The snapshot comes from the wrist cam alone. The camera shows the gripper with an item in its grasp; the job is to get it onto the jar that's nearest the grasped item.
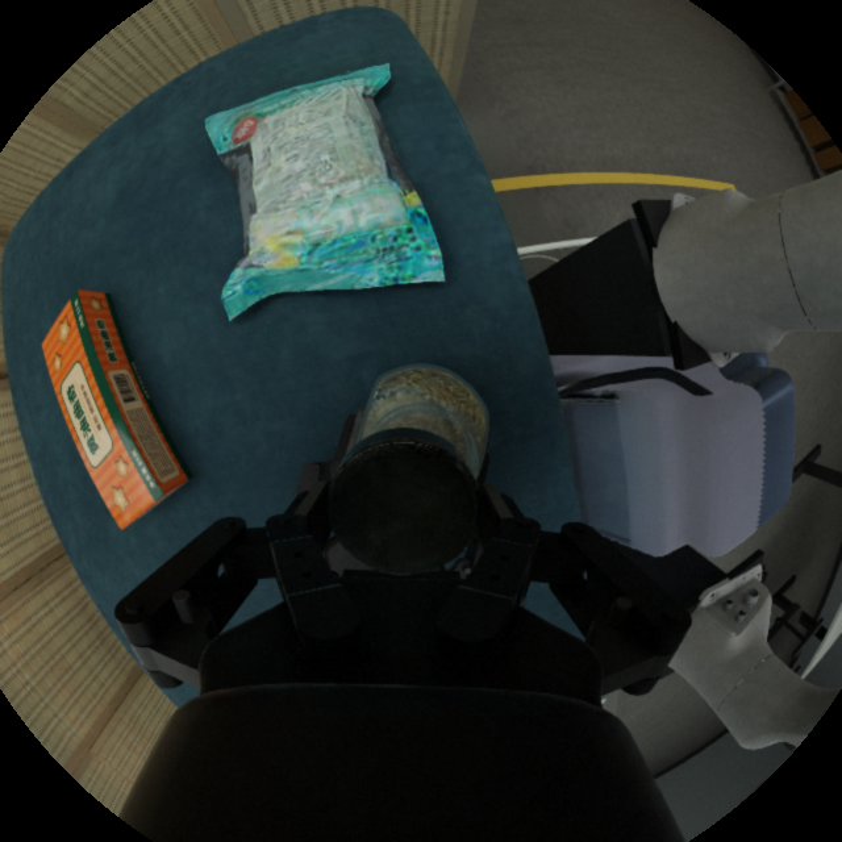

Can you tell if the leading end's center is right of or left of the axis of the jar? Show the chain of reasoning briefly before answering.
Leading end at (404, 496), jar at (420, 464)
Gap along the axis ≈ 22.7 mm
Pushed straight on, it lands at (405, 479)
Its miss has a component of 15.6 px left
Scale that way ≈ 1.95 px/mm
Offset = 15.6 / 1.95 = 8.0 mm
Answer: left
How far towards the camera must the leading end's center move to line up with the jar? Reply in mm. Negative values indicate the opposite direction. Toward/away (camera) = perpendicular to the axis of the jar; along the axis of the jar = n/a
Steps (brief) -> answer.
Leading end at (404, 496), jar at (420, 464)
Gap along the axis ≈ 22.7 mm
Pushed straight on, it lands at (405, 479)
Its miss has a component of 13.8 px away from the camera
Scale that way ≈ 1.84 px/mm
Offset = 13.8 / 1.84 = 7.5 mm
Answer: 7.5
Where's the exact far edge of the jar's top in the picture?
(421, 518)
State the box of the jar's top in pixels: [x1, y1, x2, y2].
[362, 406, 478, 517]
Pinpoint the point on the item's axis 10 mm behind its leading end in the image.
(404, 506)
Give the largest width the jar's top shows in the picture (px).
117
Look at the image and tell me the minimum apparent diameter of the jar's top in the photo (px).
111
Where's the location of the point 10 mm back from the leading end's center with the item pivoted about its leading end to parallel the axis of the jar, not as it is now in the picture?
(404, 504)
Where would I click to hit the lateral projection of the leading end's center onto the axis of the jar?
(422, 480)
